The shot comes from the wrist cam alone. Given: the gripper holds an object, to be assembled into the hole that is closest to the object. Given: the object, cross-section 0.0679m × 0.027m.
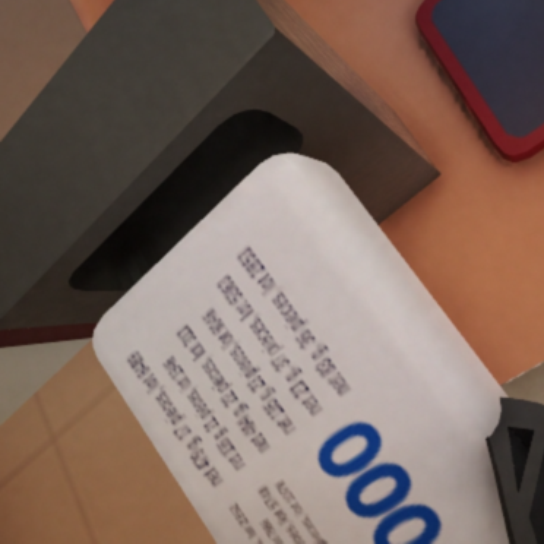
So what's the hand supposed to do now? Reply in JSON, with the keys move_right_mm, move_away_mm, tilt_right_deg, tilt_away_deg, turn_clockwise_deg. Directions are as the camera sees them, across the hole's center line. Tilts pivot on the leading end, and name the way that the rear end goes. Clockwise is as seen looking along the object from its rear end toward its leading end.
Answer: {"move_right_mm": 0.3, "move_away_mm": 7.9, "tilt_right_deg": -6, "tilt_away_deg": -7, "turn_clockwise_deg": 0}
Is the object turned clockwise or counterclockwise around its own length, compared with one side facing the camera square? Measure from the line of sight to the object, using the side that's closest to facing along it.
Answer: counterclockwise
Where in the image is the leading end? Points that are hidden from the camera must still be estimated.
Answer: [201, 240]
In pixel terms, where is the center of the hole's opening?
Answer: [187, 213]
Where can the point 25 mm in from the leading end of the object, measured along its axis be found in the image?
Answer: [263, 329]
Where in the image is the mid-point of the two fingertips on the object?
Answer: [393, 487]
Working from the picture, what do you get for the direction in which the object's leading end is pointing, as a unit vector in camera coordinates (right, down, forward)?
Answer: [-0.60, -0.79, 0.12]
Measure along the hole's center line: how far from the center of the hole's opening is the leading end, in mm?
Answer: 12.7 mm
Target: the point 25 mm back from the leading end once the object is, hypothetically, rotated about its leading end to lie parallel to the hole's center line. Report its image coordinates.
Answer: [251, 333]
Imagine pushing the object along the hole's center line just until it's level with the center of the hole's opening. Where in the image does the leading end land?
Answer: [178, 197]
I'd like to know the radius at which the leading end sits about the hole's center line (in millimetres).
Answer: 7.9
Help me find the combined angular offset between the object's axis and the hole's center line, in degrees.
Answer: 9
